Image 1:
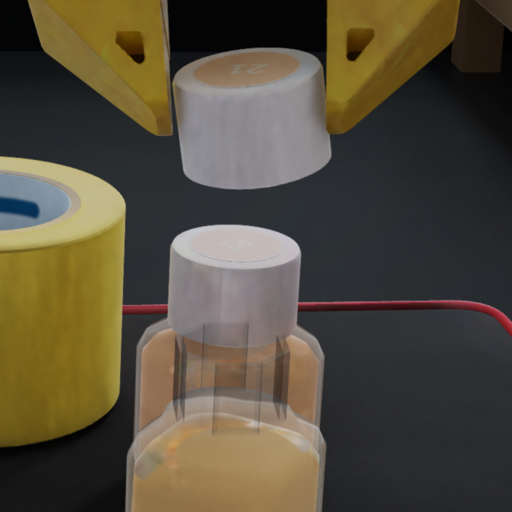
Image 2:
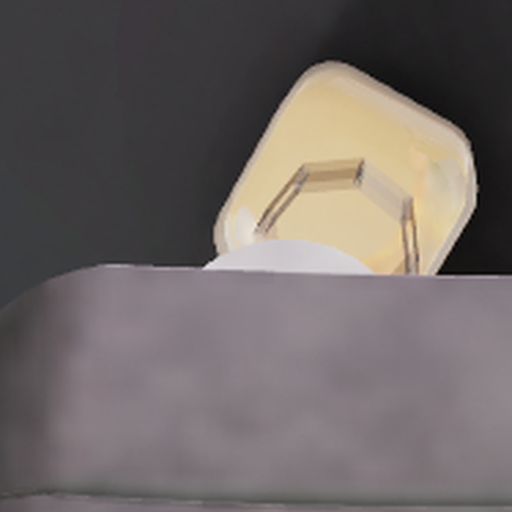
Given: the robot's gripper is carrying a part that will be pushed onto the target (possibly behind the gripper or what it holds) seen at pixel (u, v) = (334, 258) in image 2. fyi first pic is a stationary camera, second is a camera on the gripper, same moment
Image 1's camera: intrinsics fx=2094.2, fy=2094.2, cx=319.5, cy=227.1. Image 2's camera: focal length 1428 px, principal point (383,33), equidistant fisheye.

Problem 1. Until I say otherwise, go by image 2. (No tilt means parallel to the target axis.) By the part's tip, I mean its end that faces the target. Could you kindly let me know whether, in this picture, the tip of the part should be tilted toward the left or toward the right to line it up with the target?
The tip should be tilted toward the right.
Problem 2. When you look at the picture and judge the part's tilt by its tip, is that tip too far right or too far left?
The tip is too far left.
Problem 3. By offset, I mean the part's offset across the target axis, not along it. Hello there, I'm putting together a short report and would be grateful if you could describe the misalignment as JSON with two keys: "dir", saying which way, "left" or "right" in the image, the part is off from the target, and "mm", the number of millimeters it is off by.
{"dir": "left", "mm": 2}
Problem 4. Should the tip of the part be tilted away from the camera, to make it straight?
No
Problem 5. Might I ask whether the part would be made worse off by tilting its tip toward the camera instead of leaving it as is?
No
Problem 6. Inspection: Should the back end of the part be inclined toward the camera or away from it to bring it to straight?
The back end should be inclined 5° away from the camera.
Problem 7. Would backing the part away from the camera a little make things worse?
Yes
